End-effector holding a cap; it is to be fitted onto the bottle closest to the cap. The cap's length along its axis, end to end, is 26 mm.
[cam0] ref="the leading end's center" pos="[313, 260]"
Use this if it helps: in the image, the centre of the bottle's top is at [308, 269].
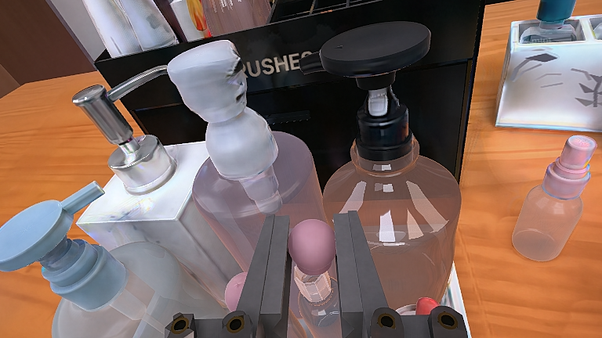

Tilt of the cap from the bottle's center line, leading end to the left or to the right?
Left
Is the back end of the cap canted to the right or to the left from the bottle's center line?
Right
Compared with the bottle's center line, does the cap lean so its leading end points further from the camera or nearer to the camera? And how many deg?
3.3 degrees nearer
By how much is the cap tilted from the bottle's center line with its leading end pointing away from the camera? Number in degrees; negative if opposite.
-3.3
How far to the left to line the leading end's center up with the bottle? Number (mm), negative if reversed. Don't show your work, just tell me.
+4.5
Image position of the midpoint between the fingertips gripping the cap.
[312, 231]
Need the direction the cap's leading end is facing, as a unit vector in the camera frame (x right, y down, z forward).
[0.07, 0.81, 0.58]
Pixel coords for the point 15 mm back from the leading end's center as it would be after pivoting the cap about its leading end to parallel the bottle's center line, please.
[307, 244]
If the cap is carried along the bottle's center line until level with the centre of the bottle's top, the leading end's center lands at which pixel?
[317, 268]
